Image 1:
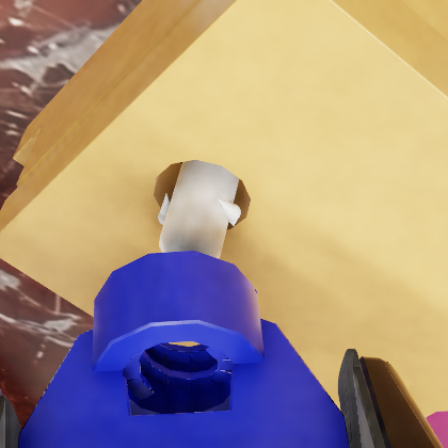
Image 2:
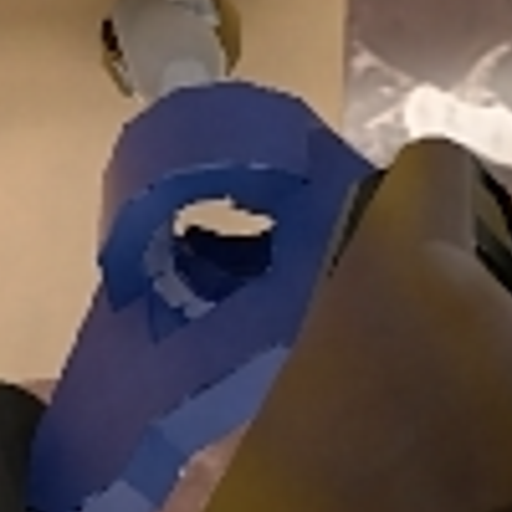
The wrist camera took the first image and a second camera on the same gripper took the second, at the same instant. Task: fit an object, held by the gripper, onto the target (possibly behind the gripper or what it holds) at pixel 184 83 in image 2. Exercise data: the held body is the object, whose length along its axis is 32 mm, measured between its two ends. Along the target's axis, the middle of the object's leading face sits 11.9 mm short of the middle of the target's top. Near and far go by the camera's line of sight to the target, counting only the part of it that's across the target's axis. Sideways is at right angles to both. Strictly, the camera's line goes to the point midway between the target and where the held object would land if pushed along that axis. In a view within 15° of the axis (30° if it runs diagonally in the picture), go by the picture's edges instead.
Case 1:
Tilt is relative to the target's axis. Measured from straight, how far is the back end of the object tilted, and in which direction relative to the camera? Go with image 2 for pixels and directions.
7°, away from the camera

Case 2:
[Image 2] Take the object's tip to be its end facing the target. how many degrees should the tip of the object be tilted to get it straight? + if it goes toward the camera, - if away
-7°

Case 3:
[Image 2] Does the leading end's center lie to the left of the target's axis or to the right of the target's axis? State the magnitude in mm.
0.3 mm right

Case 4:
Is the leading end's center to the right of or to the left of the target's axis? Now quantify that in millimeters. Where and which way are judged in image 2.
0.3 mm right

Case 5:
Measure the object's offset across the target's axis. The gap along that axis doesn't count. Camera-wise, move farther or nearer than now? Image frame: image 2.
Nearer

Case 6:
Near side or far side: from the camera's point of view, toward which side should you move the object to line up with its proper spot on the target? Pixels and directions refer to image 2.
Near side

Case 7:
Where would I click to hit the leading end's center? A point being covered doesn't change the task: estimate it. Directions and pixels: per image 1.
[176, 306]

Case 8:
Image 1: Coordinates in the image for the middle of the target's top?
[185, 262]

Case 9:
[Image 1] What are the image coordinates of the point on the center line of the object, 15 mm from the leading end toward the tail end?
[180, 397]

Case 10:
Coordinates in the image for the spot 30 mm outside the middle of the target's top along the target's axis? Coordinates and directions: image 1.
[136, 438]

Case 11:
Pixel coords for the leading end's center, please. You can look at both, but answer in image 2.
[226, 179]

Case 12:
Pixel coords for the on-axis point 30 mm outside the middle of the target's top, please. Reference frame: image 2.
[244, 231]

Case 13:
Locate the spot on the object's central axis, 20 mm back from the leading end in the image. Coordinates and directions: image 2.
[231, 333]

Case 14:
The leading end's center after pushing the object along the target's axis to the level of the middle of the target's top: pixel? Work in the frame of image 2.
[204, 124]

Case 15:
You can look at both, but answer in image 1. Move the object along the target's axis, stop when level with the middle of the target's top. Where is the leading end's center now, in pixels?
[194, 241]

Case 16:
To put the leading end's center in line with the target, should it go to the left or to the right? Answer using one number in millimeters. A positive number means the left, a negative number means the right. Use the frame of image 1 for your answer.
0.4
